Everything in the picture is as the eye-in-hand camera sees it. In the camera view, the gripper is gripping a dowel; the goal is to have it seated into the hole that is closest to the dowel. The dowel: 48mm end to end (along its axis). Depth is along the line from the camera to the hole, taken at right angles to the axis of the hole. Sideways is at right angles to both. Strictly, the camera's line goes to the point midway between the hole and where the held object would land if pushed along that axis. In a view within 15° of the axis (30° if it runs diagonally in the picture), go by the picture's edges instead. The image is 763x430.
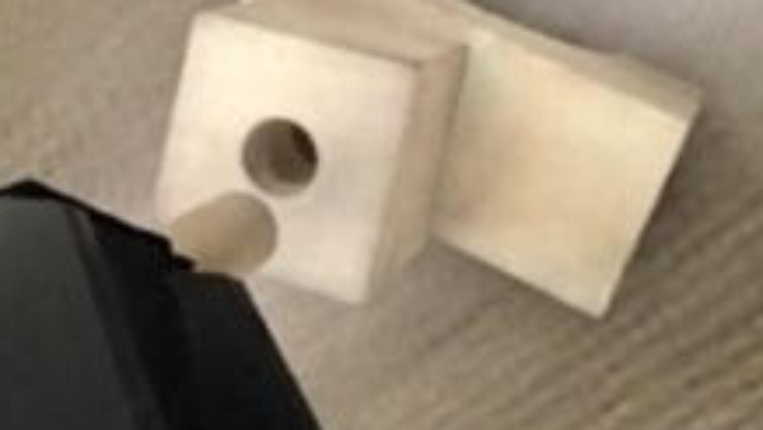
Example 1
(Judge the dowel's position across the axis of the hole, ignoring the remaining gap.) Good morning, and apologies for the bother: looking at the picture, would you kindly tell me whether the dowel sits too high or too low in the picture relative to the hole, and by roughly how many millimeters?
Too low, by 5.0 mm

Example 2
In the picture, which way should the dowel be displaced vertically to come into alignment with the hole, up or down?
Up
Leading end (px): (240, 230)
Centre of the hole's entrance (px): (278, 157)
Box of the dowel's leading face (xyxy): [202, 189, 279, 271]
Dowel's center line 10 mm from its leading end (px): (205, 252)
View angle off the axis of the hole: 22.6 deg
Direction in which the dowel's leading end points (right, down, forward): [0.36, -0.07, 0.93]
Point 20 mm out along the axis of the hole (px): (215, 191)
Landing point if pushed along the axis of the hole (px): (285, 202)
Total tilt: 0.4 deg
